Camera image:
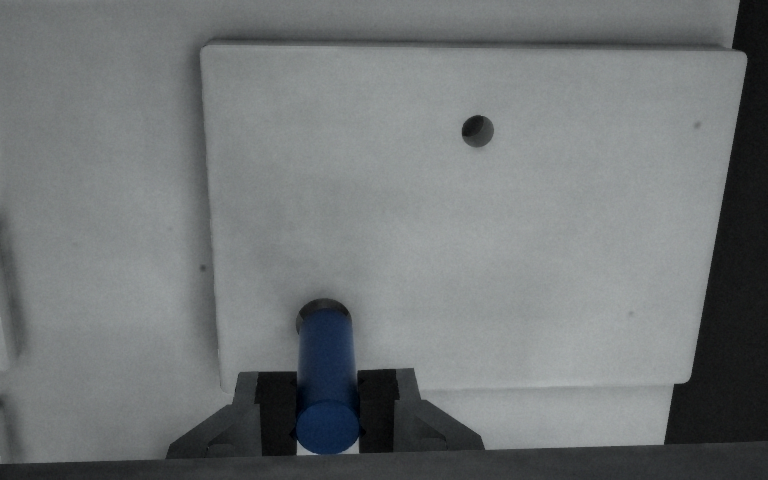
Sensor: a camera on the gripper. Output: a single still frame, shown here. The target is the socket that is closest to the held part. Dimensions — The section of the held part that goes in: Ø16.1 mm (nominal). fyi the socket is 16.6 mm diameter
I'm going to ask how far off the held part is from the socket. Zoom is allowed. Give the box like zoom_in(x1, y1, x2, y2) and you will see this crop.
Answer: zoom_in(220, 280, 400, 460)
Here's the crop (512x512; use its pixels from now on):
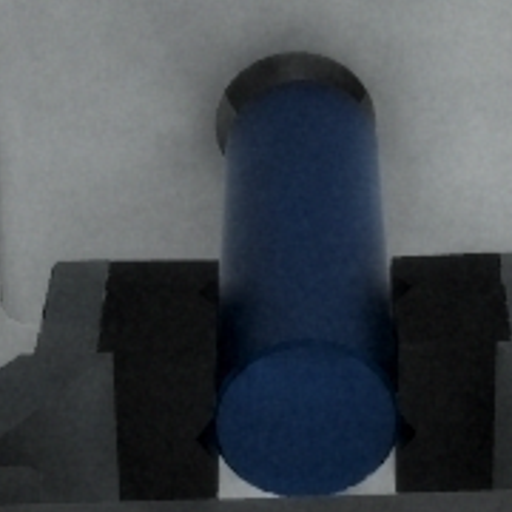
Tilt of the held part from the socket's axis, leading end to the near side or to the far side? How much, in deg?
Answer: 0°
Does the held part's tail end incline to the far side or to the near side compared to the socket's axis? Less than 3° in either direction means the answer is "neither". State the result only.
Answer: neither
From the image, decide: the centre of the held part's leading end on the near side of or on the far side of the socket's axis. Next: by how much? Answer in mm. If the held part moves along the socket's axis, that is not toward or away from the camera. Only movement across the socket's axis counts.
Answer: 1.8 mm to the far side
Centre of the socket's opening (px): [296, 125]
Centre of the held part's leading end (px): [302, 146]
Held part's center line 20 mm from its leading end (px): [302, 240]
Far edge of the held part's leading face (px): [302, 213]
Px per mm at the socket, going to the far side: 8.5
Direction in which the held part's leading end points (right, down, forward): [-0.07, -0.35, 0.93]
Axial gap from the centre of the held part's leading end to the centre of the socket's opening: 1.4 mm
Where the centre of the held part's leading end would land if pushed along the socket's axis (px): [302, 140]
